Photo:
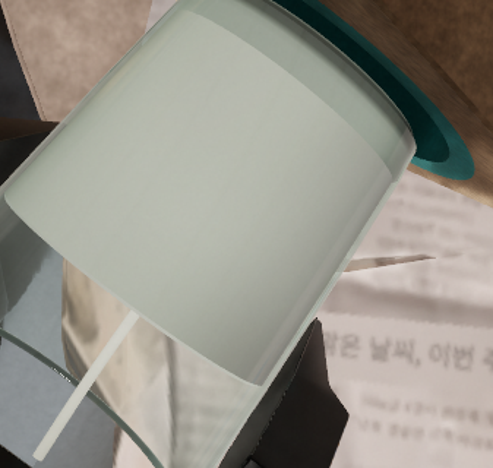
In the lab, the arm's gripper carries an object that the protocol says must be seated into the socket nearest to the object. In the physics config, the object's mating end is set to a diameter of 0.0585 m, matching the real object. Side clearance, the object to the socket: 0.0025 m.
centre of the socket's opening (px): (319, 62)
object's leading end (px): (311, 64)
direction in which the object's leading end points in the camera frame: [0.61, -0.79, 0.06]
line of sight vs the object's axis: 78 degrees
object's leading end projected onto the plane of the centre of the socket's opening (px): (317, 57)
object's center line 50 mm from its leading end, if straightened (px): (152, 268)

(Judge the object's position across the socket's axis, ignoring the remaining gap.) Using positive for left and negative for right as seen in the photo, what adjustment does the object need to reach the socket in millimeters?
-1 mm

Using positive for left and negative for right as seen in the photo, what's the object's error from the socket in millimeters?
+1 mm

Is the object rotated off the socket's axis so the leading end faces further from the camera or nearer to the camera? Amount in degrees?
0 degrees
